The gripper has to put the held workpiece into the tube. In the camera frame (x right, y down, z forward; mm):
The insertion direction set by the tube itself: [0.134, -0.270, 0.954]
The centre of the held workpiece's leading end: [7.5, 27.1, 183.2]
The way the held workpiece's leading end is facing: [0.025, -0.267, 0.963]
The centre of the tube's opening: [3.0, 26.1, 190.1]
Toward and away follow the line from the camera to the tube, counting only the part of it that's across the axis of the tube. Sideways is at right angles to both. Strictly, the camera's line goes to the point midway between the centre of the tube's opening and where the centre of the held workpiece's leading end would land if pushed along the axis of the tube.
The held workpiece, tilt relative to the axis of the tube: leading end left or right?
Left

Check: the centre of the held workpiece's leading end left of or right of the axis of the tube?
Right

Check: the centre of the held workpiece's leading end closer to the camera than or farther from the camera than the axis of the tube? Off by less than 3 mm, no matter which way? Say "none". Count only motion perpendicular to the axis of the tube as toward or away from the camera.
none

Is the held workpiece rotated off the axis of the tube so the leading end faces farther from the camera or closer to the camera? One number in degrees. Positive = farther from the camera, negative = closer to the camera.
+1.7
